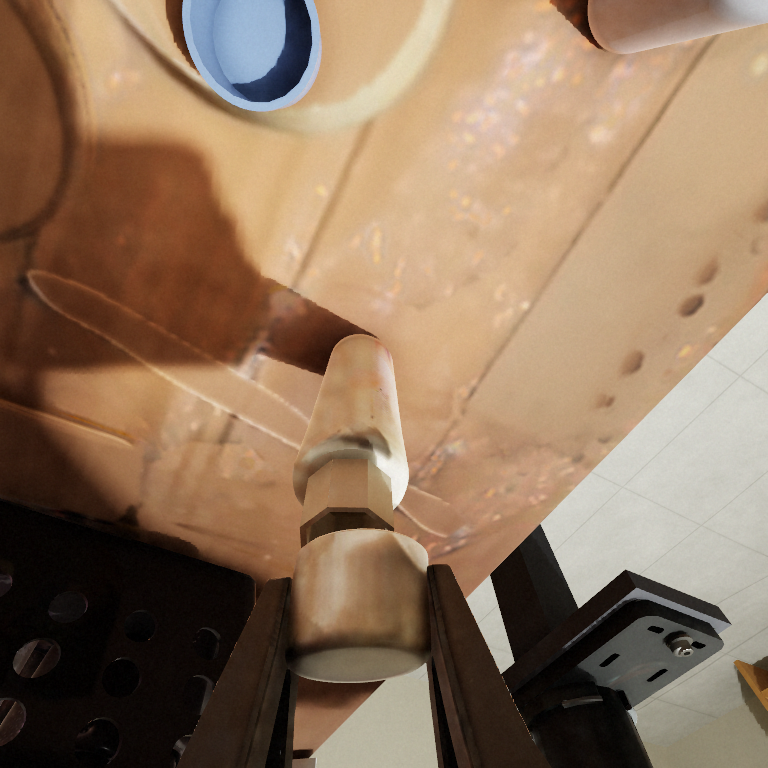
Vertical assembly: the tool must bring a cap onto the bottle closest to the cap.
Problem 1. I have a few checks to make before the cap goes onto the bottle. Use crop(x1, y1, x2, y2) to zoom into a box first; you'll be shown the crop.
crop(180, 450, 460, 730)
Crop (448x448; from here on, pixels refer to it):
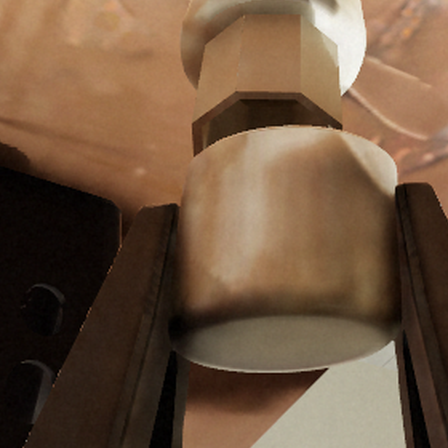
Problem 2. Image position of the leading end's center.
(291, 169)
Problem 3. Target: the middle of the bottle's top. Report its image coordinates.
(266, 145)
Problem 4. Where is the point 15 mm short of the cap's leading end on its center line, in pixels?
(288, 296)
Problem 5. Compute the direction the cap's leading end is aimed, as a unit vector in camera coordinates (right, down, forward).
[-0.01, -0.71, 0.71]
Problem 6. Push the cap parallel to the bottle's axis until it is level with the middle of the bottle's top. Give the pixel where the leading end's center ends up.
(291, 132)
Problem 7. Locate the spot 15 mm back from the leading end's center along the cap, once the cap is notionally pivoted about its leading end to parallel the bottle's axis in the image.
(289, 279)
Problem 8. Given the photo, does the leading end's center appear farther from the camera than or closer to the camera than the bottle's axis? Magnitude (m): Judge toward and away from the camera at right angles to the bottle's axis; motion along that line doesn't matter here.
0.0027 m closer
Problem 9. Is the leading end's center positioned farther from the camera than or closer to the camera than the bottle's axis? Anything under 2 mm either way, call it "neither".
Closer
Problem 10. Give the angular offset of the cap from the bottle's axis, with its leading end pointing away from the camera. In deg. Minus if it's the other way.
-16
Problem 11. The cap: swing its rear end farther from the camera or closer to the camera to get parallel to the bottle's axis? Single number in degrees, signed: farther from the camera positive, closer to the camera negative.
-16
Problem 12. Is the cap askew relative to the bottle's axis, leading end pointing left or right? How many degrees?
0 deg
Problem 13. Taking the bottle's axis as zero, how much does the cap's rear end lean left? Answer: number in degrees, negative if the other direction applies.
0
